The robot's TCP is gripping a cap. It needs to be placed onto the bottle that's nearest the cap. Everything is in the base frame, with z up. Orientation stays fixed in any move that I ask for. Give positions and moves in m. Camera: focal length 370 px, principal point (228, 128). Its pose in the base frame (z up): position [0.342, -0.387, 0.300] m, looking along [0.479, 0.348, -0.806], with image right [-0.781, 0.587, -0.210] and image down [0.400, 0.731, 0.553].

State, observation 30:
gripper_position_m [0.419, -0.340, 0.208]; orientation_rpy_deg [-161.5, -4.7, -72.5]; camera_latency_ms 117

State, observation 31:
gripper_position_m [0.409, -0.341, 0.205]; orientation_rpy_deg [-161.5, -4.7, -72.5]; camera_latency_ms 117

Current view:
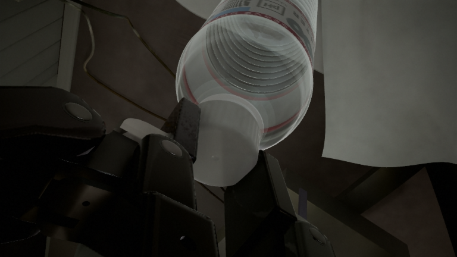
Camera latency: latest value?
117 ms
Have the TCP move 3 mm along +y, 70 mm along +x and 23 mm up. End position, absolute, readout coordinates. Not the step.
[0.479, -0.338, 0.228]
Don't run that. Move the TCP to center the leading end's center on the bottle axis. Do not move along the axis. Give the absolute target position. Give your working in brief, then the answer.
Now at [0.409, -0.341, 0.205]
Move by [0.006, 0.006, 0.000]
x: 0.409 + 0.006 = 0.415
y: -0.341 + 0.006 = -0.335
z: 0.205 + 0.000 = 0.205
=> [0.415, -0.335, 0.205]
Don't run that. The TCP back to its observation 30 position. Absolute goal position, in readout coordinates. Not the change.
[0.419, -0.340, 0.208]
